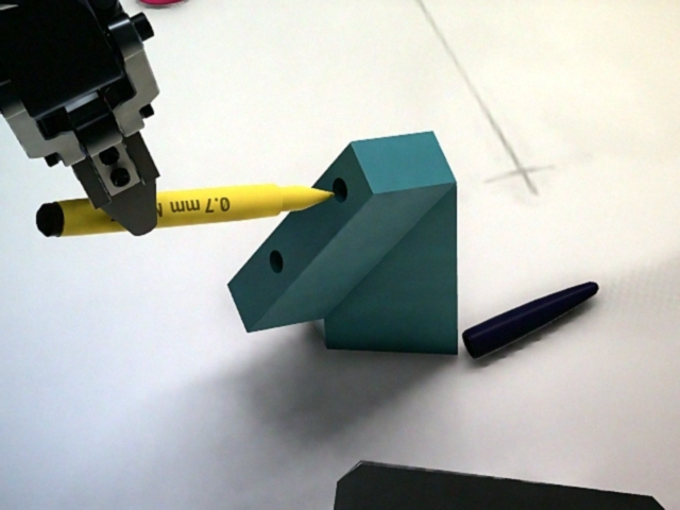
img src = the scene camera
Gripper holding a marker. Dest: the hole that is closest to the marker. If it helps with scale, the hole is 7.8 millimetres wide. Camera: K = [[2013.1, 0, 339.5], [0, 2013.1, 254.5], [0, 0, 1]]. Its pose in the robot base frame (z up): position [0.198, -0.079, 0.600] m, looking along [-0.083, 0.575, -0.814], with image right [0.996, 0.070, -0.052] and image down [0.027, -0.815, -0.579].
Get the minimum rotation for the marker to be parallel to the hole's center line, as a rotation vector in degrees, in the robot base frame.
[1, 0, 3]
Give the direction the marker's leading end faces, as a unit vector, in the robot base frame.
[0.78, 0.45, -0.44]
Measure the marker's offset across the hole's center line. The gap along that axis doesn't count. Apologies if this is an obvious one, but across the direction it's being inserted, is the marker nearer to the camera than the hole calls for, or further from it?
further
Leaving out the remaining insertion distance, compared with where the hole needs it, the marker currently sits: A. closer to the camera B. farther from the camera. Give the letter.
B
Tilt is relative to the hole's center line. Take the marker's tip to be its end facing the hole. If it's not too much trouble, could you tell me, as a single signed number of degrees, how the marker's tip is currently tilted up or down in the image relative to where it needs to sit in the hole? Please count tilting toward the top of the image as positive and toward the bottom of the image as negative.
-3°
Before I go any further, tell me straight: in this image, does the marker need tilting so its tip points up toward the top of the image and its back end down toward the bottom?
Yes
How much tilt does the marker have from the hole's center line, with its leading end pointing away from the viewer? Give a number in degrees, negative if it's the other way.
-1
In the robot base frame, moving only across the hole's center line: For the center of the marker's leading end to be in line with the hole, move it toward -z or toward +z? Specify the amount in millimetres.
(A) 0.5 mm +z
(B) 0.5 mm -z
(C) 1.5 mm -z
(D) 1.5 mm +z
D
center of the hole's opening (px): (339, 190)
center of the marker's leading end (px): (334, 194)
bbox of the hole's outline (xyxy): [332, 177, 347, 202]
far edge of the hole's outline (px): (332, 191)
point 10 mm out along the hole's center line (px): (313, 194)
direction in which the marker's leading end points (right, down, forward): [0.83, -0.09, 0.55]
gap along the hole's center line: 1.5 mm
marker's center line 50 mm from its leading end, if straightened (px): (196, 214)
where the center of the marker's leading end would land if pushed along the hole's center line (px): (338, 194)
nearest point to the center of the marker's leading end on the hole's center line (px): (336, 190)
